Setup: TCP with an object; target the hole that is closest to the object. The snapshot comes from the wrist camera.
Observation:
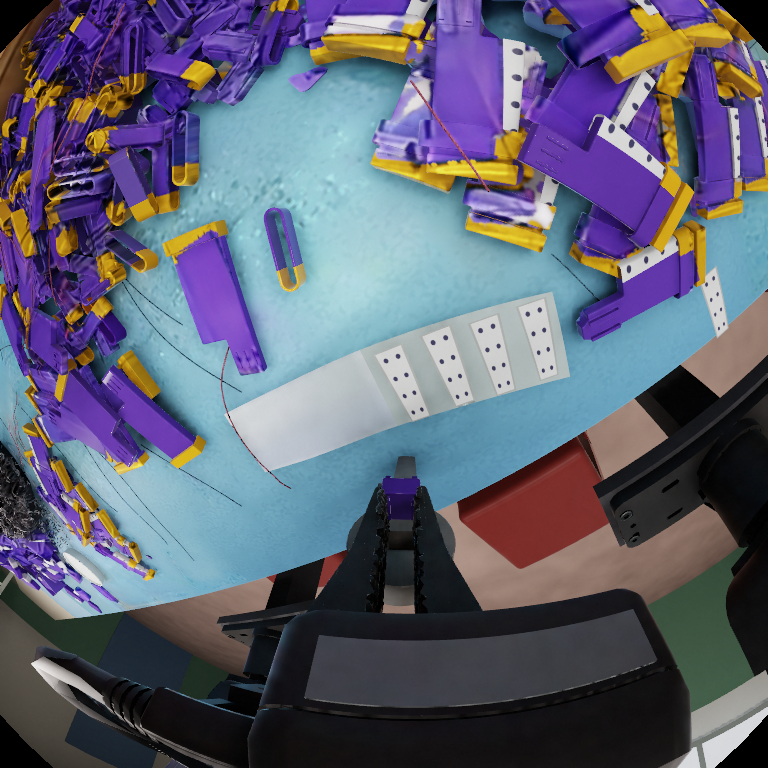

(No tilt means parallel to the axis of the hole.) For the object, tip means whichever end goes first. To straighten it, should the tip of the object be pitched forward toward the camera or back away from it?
The tip should be pitched forward toward the camera.

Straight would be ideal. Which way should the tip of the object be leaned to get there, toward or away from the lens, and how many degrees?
Toward the lens, 16°
